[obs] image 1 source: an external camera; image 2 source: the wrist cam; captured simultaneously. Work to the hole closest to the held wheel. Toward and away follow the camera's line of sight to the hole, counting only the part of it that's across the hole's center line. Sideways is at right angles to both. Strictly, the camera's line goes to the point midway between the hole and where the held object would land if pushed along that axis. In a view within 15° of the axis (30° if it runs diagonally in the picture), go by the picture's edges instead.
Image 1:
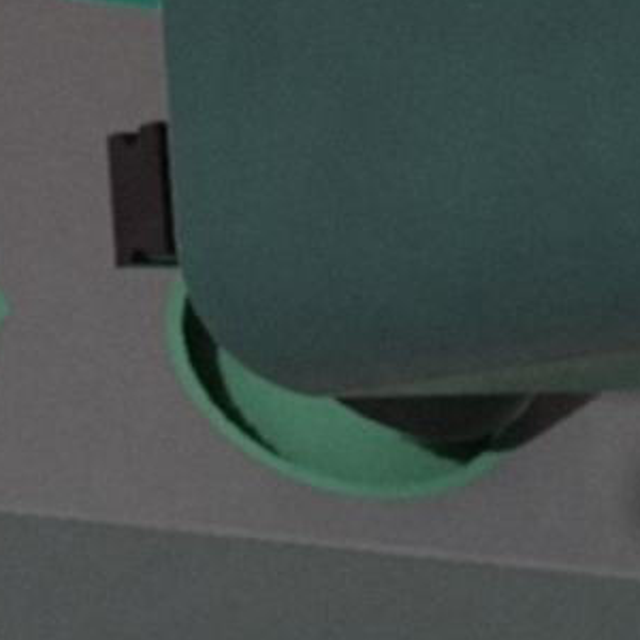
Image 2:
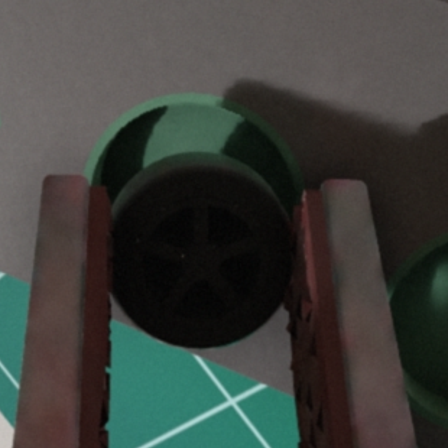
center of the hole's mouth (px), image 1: (350, 349)
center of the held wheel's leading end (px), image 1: (394, 339)
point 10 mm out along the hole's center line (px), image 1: (381, 269)
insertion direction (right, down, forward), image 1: [-0.26, 0.63, 0.73]
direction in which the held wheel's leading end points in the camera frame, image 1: [-0.40, 0.69, 0.60]
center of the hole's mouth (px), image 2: (191, 206)
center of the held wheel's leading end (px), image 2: (195, 239)
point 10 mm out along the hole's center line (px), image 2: (181, 227)
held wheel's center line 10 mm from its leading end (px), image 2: (200, 259)
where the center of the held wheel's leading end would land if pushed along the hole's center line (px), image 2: (200, 228)
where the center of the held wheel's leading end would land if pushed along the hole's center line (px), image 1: (379, 375)
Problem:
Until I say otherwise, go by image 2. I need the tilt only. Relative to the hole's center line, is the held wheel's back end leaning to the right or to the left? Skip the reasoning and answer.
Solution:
right
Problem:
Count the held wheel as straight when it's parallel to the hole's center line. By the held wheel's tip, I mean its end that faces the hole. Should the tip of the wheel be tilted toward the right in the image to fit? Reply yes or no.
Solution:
yes
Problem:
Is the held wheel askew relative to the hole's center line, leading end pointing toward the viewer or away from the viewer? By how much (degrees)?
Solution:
away, 7 degrees
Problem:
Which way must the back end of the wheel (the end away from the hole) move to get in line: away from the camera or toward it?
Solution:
Away from the camera
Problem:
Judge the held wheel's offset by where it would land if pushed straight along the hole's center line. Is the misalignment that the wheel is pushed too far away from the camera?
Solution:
Yes
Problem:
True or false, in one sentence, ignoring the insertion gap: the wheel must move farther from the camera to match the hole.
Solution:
False, it must not move farther from the camera.
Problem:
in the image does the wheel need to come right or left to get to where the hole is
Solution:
left
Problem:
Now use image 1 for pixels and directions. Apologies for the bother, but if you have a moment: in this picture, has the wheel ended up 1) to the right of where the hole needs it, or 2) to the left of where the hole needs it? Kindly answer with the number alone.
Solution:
1
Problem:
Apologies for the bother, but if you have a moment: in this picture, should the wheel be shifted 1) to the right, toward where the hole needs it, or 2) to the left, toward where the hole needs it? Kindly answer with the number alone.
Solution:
2
